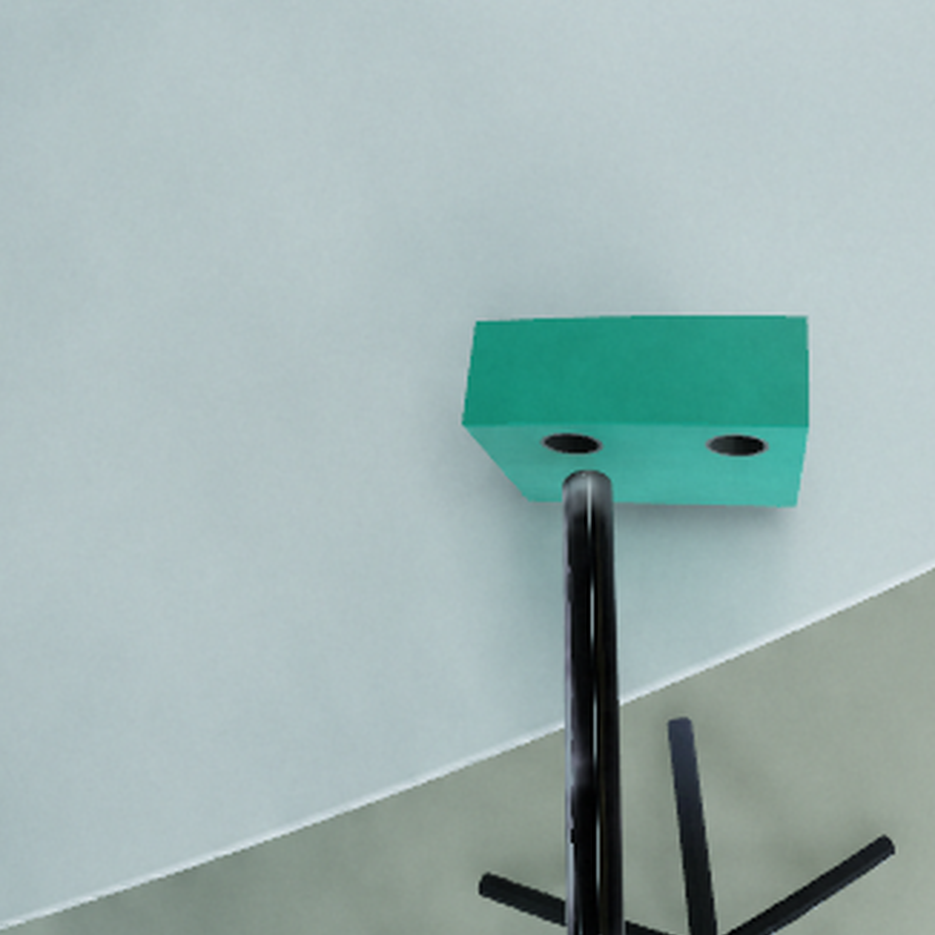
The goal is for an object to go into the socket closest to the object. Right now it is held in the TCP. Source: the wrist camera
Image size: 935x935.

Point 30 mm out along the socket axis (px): (560, 579)

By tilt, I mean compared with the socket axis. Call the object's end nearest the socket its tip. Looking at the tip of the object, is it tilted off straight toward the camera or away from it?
Away

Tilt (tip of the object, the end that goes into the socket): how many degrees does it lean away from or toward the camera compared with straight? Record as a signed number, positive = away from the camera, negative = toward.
9°
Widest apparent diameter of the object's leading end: 49 px
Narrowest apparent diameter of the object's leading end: 22 px
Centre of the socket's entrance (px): (571, 444)
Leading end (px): (587, 478)
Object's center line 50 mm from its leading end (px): (591, 703)

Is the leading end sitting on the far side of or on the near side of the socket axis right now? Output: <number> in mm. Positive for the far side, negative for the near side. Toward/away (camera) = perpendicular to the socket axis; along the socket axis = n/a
+3.4

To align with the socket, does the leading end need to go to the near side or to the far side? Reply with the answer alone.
Near side
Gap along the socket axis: 6.4 mm
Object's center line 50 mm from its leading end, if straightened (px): (569, 708)
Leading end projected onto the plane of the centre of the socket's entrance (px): (589, 450)
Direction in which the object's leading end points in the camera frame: [-0.01, -0.94, 0.35]
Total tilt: 11°
